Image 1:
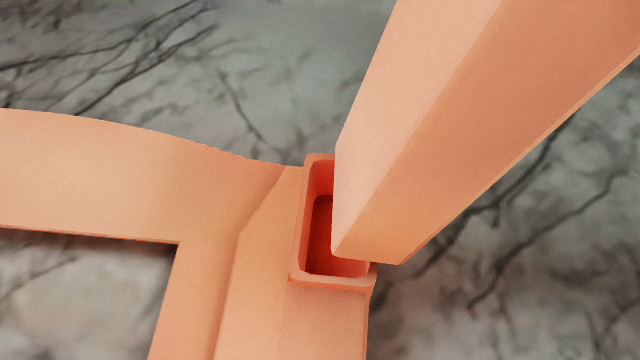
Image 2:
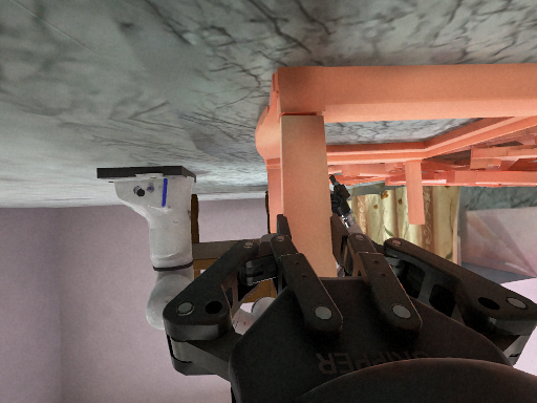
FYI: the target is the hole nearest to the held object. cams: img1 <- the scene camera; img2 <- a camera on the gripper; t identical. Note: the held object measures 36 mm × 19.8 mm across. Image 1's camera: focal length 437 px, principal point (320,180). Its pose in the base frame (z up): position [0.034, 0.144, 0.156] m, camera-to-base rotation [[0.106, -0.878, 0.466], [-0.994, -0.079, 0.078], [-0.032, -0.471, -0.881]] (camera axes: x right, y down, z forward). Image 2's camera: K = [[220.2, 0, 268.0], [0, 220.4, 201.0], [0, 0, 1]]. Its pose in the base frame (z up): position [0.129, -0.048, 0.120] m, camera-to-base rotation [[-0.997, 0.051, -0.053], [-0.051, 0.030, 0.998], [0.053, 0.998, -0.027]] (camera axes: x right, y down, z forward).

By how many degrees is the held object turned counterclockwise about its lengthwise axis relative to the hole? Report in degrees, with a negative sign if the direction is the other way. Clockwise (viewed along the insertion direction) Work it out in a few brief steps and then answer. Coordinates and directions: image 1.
Across its leading end, its midline runs from (333,193) to (402,203)
Matched to the hole, that would run from (333,192) to (402,205)
So it's rolled about 3° counterclockwise
=> 3
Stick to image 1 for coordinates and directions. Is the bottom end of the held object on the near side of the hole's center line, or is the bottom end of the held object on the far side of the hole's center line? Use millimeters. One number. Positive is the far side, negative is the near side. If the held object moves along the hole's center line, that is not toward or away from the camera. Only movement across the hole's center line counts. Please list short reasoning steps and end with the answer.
Image 1: leading end at (368,198), hole at (338,214)
Image 2: leading end at (300,122), hole at (300,117)
Let g be the gap along the axis, d the offset away from image 1's camera, and s the offset to the right in image 1
s ≈ 8.1 mm
In image 1 it looks 4.5 mm out along the axis: 0.4 g + 0.91 d - 0.07 s = 4.5
In image 2 it looks 4.3 mm out along the axis: 0.93 g - 0.08 d - 0.36 s = 4.3
Solving: g = 7.9 mm, d = 2.1 mm
=> 2.1
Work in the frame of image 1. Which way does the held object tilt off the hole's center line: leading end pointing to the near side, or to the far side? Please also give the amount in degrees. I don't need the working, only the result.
Near side, 3 deg
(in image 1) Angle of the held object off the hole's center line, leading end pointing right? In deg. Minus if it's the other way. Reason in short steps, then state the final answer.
Leading end at (368,198)
50 mm back along its center line: (452,72)
If it were straight, that would be at (387,74)
The difference has a component of 66.4 px right
At about 5.75 px/mm, that's 66.4 / 5.75 = 11.5 mm
Its rear end leans asin(11.5 / 50) = 13° that way, so its leading end points left
=> -13
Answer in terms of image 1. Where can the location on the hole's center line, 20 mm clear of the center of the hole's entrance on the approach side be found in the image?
(338,182)
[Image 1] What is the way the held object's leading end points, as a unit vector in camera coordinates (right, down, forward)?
[-0.20, 0.49, 0.85]
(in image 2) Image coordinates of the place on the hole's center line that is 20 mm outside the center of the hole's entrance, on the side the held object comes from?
(302,139)
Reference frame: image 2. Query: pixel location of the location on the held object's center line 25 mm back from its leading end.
(302,148)
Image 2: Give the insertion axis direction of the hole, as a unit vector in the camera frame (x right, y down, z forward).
[-0.05, -1.00, 0.03]
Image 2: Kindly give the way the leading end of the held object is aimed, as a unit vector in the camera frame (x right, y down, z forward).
[-0.01, -0.97, 0.26]
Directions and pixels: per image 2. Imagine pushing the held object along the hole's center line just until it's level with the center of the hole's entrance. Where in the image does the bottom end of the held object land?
(300,113)
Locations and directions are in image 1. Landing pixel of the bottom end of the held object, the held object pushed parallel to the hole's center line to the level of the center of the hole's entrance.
(366,210)
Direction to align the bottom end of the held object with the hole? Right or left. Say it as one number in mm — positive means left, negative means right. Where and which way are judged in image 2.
-0.2
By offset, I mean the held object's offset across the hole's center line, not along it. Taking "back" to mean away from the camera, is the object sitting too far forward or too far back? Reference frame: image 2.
too far forward
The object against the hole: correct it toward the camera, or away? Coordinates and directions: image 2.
away
